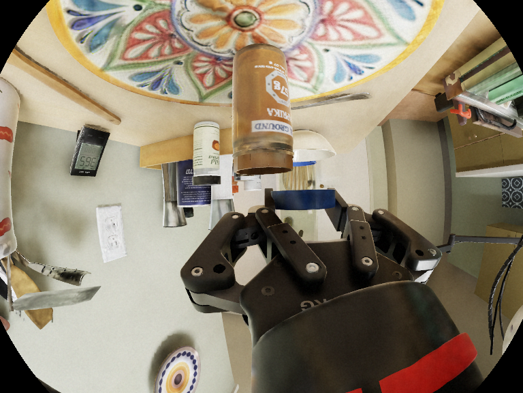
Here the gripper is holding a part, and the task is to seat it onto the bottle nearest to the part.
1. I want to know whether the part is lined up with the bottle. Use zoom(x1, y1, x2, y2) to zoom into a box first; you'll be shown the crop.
zoom(160, 50, 390, 280)
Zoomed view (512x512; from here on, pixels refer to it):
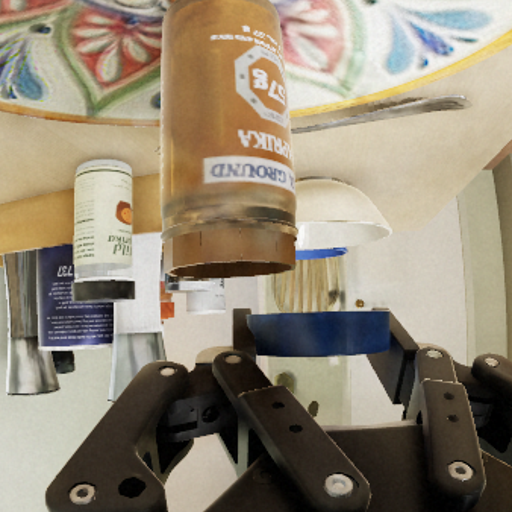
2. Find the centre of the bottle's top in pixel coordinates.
(231, 271)
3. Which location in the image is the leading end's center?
(318, 312)
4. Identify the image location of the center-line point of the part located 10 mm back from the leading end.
(318, 341)
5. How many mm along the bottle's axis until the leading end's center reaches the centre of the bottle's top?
14.9 mm
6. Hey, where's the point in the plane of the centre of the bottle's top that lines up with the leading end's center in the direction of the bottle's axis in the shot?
(316, 270)
